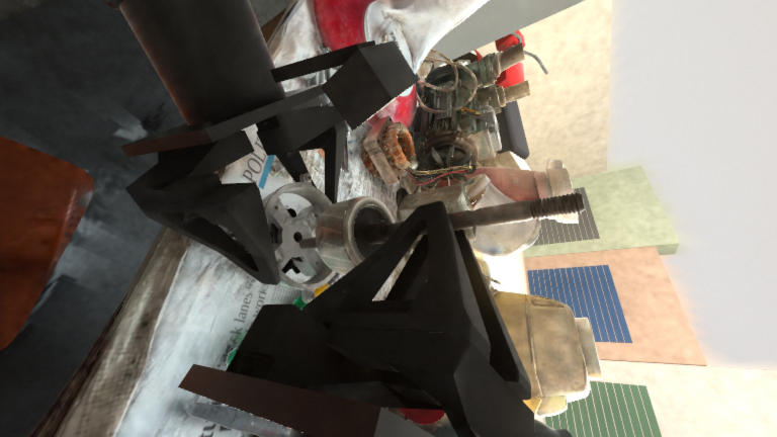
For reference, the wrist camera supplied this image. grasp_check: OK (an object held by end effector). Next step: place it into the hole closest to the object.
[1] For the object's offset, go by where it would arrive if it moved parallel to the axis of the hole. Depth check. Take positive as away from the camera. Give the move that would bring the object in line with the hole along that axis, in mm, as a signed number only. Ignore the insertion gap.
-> +7
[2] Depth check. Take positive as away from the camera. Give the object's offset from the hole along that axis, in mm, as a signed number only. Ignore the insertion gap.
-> -7
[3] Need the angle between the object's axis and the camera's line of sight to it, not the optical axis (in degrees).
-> 36
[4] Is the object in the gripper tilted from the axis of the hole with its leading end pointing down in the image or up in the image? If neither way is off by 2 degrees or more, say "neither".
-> neither
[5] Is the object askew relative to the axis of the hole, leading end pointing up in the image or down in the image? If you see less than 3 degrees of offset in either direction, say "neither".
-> neither
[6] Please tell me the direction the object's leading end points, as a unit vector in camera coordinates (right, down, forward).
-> [-0.78, 0.15, 0.60]
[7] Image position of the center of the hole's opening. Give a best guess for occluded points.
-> [298, 237]
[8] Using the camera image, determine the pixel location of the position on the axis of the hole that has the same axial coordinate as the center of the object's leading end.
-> [309, 234]
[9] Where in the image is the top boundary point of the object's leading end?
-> [303, 238]
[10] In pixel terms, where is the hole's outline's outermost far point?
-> [302, 236]
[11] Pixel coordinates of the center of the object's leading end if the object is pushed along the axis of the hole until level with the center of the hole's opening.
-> [292, 246]
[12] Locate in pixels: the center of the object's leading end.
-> [303, 244]
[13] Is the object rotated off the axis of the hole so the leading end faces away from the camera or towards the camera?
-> Away
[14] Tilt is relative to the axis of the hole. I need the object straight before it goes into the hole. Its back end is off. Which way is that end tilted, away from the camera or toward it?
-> Toward the camera.
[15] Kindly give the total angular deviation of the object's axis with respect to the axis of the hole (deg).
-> 8
